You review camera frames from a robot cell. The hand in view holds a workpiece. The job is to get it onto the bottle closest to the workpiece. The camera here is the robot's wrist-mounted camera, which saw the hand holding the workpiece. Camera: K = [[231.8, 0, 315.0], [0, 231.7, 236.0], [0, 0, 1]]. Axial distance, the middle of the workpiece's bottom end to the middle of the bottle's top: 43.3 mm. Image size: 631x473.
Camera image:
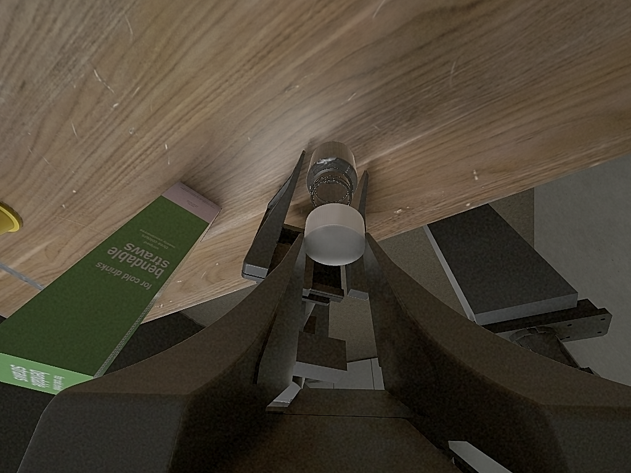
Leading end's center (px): (334, 225)
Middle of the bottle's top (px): (331, 198)
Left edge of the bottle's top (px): (310, 198)
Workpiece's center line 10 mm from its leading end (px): (334, 237)
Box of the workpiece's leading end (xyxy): [305, 203, 364, 244]
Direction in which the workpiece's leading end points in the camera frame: [0.07, -0.73, 0.68]
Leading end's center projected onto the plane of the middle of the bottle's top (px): (335, 194)
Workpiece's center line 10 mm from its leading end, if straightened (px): (334, 235)
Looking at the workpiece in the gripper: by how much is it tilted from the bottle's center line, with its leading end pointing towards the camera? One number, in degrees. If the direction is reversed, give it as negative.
9
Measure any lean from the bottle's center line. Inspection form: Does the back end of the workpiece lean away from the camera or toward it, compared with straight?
The back end leans 9° away from the camera.
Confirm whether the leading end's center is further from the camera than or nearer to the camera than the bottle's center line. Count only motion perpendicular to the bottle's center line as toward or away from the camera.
Nearer
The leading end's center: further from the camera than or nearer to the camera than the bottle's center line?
Nearer
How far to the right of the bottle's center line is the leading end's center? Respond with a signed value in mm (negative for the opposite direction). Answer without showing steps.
3.1
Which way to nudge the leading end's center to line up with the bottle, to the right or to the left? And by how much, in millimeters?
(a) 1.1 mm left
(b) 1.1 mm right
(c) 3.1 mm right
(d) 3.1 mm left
d
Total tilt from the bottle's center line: 9°
